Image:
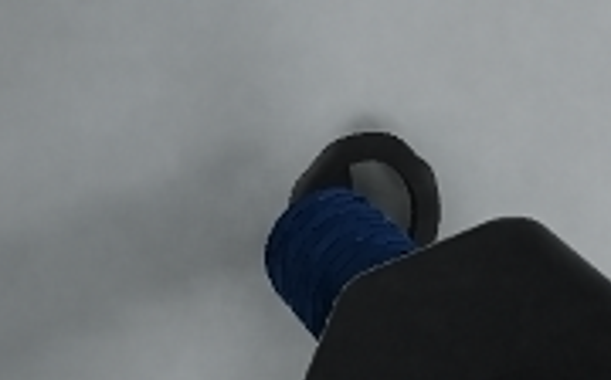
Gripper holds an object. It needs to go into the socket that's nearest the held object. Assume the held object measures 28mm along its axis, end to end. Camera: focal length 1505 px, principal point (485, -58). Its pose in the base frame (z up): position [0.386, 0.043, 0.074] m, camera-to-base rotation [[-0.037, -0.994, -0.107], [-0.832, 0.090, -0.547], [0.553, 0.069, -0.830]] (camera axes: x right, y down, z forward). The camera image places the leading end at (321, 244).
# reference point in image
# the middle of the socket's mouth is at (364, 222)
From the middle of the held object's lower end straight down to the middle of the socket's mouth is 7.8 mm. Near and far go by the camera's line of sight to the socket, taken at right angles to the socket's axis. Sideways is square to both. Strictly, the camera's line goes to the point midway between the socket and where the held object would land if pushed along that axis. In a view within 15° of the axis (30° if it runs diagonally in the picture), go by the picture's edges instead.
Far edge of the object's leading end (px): (371, 268)
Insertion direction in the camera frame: [-0.55, -0.07, 0.83]
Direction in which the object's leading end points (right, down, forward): [-0.46, -0.18, 0.87]
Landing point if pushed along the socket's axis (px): (269, 218)
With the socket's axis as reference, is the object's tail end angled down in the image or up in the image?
Down
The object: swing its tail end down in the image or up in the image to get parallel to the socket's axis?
Up
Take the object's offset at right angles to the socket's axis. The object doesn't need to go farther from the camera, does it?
Yes, it does.
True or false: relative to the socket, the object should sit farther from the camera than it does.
True
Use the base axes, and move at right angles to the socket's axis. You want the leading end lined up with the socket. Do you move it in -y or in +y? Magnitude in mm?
-y, 7.4 mm
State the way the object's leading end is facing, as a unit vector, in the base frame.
[0.10, -0.11, -0.99]
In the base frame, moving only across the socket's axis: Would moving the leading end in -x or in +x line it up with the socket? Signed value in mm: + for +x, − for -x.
-1.7
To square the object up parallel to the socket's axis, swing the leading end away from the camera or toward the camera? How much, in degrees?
Toward, 2 degrees
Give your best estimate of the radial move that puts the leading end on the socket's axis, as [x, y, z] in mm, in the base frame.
[-1.7, -7.4, 0.0]
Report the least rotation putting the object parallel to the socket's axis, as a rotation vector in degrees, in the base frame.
[6, 6, 0]
